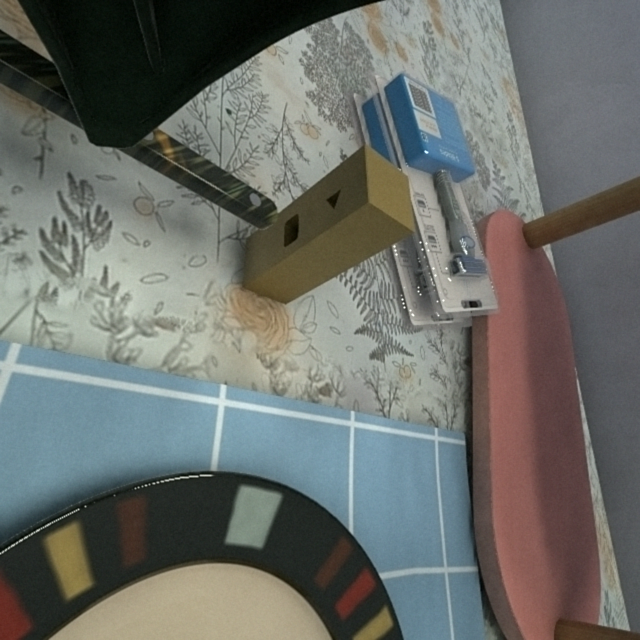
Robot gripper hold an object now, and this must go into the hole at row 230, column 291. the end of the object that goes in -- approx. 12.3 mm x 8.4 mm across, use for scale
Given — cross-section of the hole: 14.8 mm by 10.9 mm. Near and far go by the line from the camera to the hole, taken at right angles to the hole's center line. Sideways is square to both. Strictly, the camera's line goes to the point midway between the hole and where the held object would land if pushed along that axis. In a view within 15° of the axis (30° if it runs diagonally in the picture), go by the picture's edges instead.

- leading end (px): (272, 218)
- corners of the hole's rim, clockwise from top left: (284, 222), (299, 211), (298, 238), (283, 248)
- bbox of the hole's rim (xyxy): [283, 211, 299, 248]
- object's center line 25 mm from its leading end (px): (224, 189)
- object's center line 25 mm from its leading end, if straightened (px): (220, 191)
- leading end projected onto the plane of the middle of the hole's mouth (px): (303, 234)
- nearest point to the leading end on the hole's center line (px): (261, 214)

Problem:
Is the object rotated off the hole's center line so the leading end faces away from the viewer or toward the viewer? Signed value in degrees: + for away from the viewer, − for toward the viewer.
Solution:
5

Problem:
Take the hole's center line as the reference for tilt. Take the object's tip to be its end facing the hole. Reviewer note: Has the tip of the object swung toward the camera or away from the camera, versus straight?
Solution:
The tip has swung 5° away from the camera.

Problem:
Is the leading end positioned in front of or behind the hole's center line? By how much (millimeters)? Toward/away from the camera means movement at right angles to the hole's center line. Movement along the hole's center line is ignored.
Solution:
11.4 mm in front

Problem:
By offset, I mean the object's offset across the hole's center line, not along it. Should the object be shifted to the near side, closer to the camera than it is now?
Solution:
No

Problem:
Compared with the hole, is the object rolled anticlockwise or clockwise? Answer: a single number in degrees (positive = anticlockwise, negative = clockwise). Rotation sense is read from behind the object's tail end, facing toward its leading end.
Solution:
-1

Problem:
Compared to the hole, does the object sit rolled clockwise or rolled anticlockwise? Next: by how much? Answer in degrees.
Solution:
1° clockwise

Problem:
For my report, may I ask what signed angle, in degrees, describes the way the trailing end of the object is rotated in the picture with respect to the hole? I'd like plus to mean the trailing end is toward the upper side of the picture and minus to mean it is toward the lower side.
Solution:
+3°
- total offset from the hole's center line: 11.4 mm
